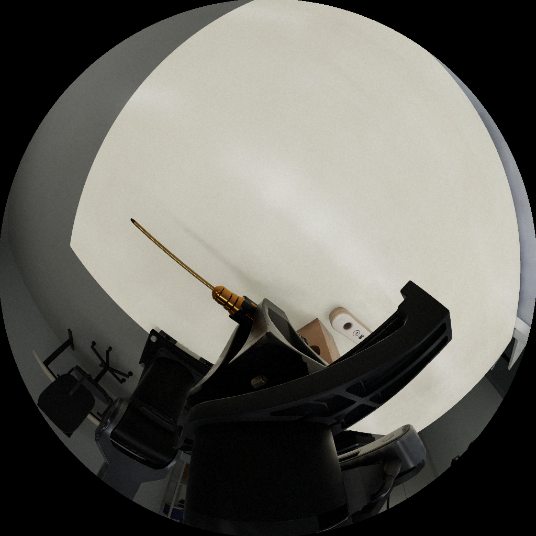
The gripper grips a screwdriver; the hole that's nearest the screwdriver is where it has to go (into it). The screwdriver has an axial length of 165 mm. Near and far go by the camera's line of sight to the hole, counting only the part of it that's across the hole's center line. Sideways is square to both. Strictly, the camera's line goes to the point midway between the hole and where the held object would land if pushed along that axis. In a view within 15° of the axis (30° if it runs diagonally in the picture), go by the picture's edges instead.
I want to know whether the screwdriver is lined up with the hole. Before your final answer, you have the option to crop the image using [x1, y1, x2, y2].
[240, 260, 380, 400]
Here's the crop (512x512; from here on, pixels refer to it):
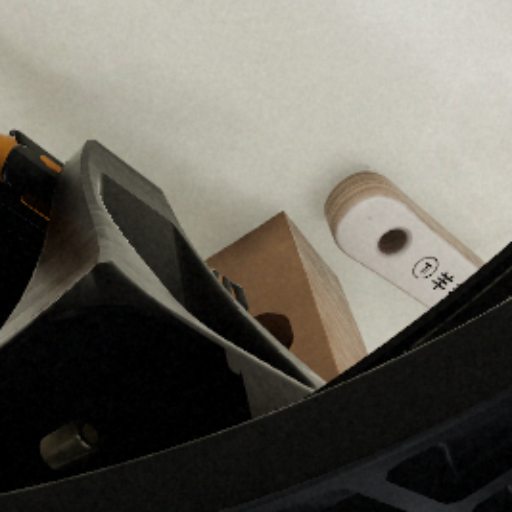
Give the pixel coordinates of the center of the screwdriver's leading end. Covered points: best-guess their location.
[218, 321]
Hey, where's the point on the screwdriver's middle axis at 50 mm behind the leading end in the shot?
[50, 212]
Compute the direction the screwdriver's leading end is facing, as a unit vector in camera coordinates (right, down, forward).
[0.74, 0.62, 0.26]
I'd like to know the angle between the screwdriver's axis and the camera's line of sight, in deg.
52 deg
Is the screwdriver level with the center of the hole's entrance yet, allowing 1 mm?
no
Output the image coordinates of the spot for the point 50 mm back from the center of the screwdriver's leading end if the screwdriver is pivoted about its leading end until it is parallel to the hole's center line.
[78, 179]
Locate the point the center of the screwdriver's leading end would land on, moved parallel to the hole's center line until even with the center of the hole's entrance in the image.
[280, 381]
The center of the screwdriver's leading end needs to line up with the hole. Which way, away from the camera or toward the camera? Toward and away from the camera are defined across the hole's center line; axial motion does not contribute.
away
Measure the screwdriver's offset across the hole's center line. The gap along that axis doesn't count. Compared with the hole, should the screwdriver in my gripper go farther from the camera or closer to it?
It should go farther from the camera.
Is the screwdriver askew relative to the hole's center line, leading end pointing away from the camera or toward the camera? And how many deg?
away, 1 deg
